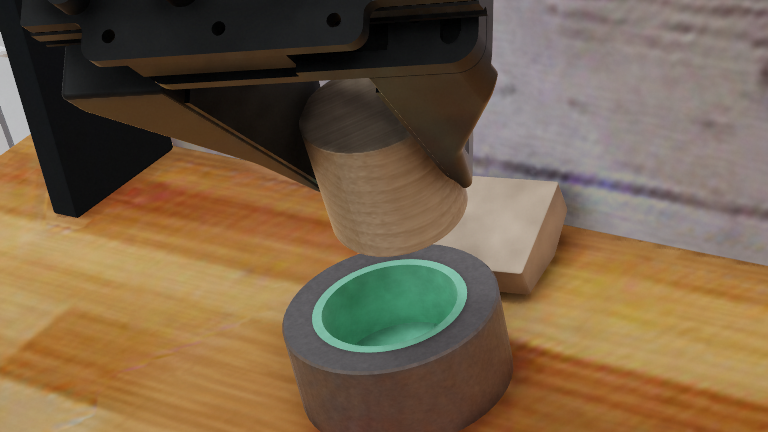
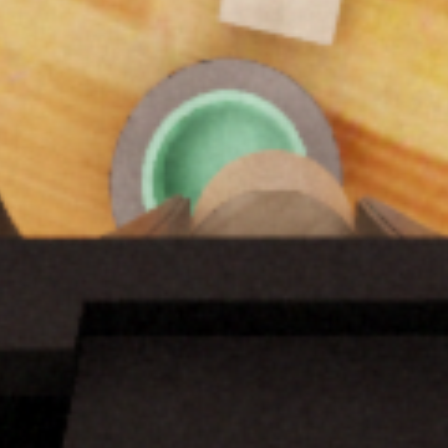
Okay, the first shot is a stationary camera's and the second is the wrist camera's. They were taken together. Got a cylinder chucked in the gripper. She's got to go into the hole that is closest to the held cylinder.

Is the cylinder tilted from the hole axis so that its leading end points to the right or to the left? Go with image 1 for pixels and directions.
Right

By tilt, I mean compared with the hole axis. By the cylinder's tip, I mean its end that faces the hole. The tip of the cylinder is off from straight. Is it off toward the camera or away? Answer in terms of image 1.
away

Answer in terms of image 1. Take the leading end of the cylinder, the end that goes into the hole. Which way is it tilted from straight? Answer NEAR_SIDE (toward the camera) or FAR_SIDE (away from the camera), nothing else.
FAR_SIDE

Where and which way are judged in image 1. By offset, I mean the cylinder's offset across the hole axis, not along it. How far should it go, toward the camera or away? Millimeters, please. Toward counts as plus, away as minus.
-11 mm

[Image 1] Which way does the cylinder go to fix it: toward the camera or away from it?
Away from the camera, 11 mm.
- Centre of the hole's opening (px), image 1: [389, 304]
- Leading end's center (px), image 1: [399, 210]
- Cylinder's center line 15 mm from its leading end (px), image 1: [384, 157]
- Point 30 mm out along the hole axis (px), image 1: [363, 196]
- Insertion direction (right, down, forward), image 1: [0.20, 0.84, 0.51]
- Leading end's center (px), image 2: [273, 235]
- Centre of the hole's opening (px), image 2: [225, 178]
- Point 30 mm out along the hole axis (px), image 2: [216, 189]
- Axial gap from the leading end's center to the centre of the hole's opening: 31 mm
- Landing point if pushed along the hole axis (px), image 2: [274, 216]
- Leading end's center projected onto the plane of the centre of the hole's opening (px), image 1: [425, 322]

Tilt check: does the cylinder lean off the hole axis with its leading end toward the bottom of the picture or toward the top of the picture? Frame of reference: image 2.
Up
